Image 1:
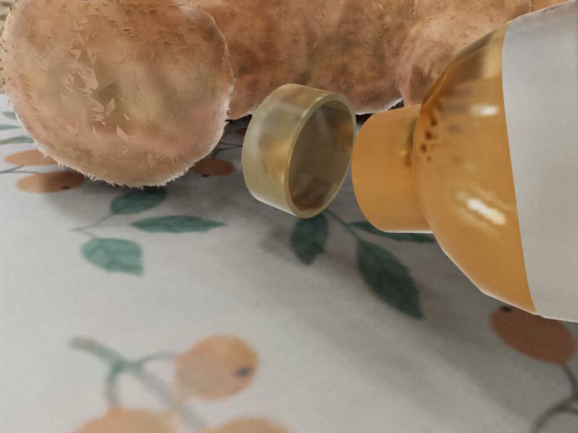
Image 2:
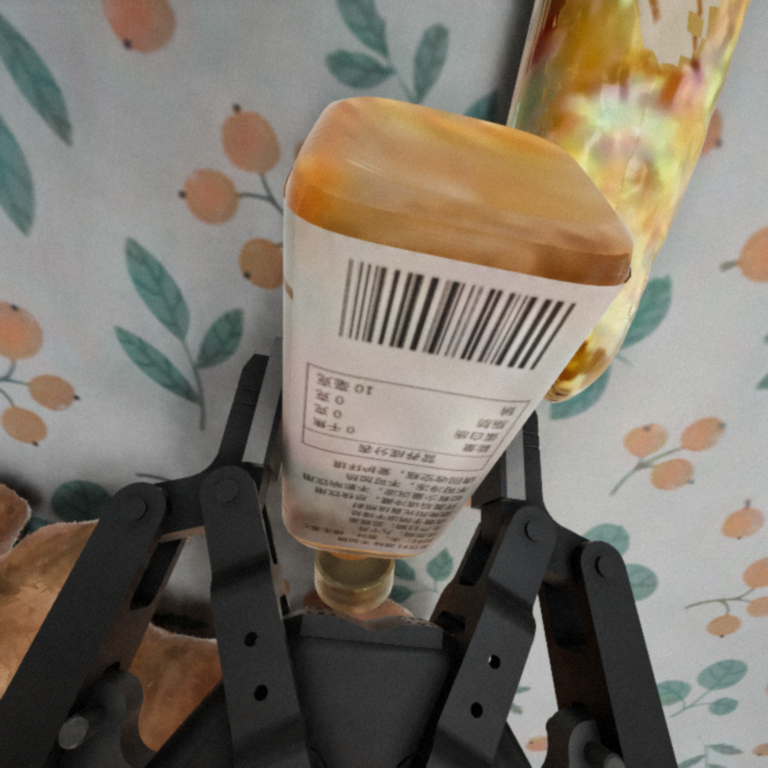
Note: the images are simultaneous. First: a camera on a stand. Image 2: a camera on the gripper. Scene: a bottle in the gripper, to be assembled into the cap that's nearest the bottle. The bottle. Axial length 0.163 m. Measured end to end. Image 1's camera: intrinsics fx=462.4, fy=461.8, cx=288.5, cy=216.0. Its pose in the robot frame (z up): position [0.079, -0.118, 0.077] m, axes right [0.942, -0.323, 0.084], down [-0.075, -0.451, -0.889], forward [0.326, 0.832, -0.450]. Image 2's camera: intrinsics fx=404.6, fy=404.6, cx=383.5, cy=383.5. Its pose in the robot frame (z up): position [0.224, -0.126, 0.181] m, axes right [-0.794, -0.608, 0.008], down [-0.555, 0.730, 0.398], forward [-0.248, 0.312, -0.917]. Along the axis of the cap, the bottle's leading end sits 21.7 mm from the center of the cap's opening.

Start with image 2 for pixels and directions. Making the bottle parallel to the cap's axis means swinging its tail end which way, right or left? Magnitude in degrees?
left, 6°
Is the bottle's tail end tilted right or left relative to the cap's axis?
right
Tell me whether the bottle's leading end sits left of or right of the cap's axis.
left
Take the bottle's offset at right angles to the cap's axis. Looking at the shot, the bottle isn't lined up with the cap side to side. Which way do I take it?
Right
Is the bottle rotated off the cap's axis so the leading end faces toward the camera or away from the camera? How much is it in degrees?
away, 24°
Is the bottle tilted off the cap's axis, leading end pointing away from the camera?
yes
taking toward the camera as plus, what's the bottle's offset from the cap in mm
+1.2 mm
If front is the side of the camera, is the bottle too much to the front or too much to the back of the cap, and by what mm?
Too much to the front, 1.2 mm.
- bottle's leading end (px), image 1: [389, 172]
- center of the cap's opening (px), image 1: [323, 158]
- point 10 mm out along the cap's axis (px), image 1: [350, 167]
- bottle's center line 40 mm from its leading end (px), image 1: [537, 158]
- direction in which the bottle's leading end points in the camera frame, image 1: [-0.68, 0.01, 0.73]
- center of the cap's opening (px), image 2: [355, 554]
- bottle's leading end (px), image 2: [352, 522]
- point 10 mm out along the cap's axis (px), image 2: [356, 539]
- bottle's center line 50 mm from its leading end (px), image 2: [368, 467]
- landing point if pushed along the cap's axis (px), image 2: [350, 556]
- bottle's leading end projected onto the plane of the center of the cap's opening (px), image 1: [327, 152]
